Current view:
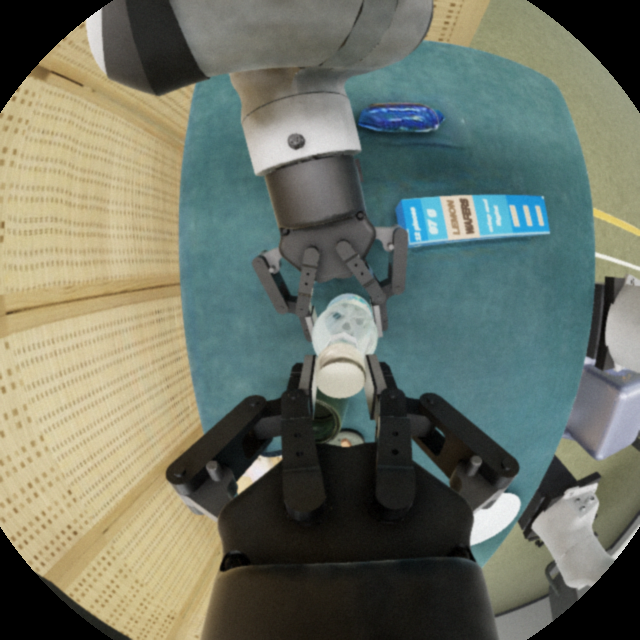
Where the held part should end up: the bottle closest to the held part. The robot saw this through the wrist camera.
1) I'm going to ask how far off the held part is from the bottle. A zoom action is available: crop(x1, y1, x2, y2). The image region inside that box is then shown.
crop(280, 300, 380, 400)
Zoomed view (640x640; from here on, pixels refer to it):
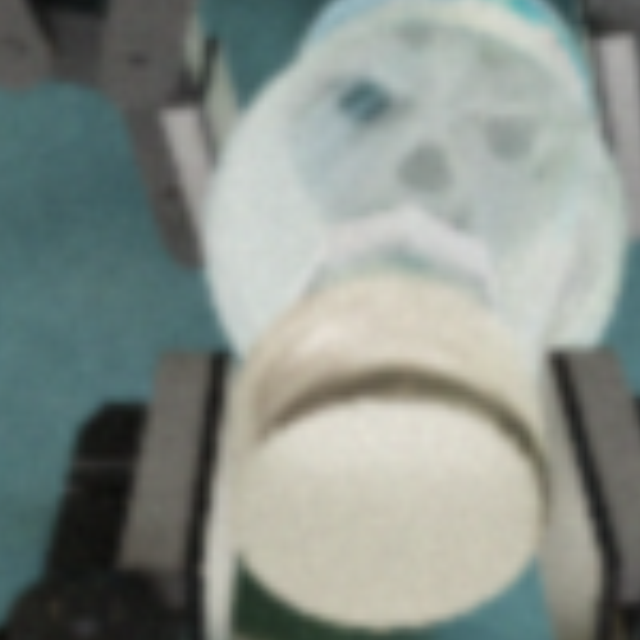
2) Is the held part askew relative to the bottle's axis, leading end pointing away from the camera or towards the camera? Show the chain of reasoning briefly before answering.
Leading end at (383,397)
10 mm back along its center line: (387,460)
If it were straight, that would be at (376,433)
The difference has a component of 26.5 px away from the camera
At about 9.58 px/mm, that's 26.5 / 9.58 = 2.8 mm
Its back end leans asin(2.8 / 10) = 16° that way, so its leading end points towards the camera
So: towards
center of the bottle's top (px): (393,349)
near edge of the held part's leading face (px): (414,276)
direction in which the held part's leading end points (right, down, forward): [0.03, -0.48, 0.88]
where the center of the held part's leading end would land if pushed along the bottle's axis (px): (392,351)
